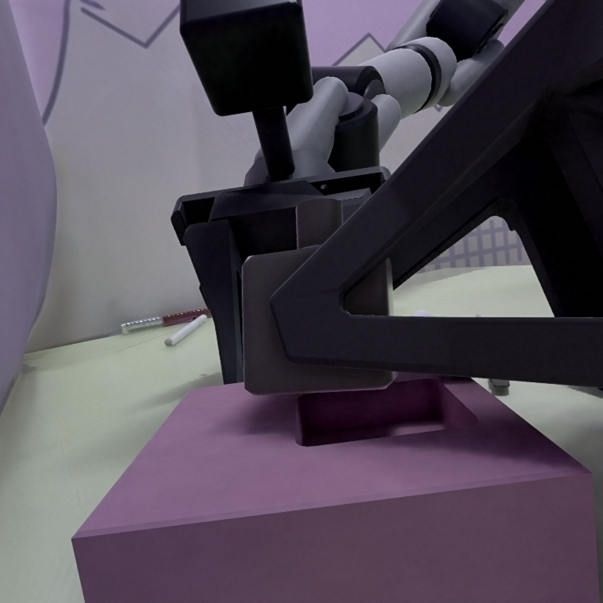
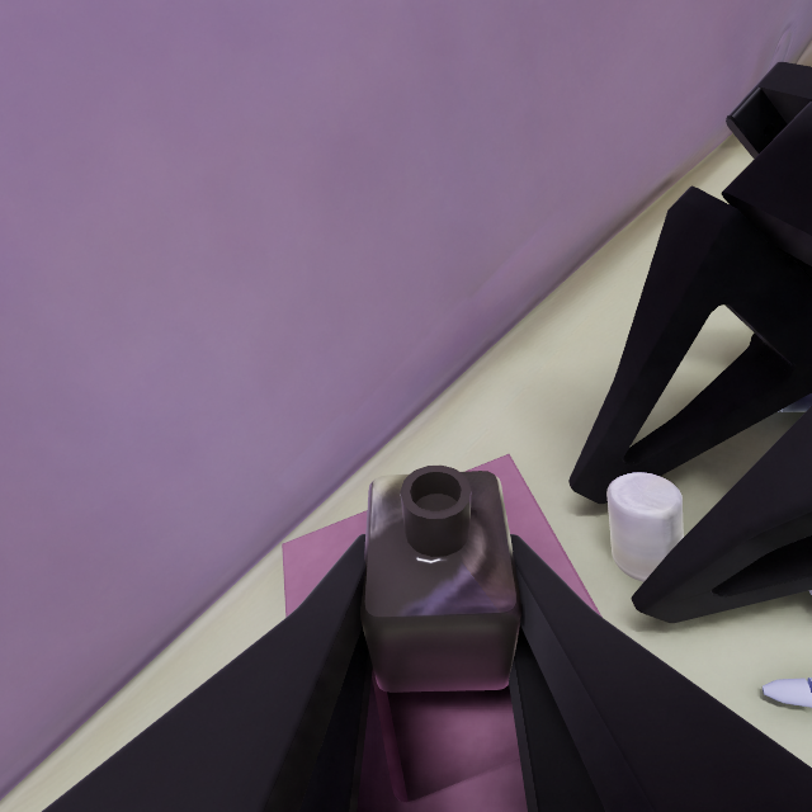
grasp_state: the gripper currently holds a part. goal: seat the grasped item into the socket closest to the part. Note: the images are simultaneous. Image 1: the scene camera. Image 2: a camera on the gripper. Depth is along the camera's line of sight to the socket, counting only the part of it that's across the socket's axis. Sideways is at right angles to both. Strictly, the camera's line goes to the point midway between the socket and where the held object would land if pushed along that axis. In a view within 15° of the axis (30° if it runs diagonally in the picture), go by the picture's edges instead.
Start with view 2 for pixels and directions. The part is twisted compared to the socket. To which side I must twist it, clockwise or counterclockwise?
Counterclockwise
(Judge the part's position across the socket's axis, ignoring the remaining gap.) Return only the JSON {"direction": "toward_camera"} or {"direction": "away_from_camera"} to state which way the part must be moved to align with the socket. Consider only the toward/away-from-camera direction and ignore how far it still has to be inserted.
{"direction": "toward_camera"}
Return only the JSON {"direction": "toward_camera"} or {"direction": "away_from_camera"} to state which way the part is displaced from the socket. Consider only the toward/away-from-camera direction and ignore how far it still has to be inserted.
{"direction": "away_from_camera"}
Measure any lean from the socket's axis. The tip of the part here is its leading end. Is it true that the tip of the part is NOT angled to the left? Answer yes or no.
no
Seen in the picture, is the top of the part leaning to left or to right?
right
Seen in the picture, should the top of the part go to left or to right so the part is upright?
left
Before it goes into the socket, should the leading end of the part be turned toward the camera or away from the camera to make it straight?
toward
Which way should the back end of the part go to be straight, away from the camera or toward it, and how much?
Away from the camera, 7 degrees.
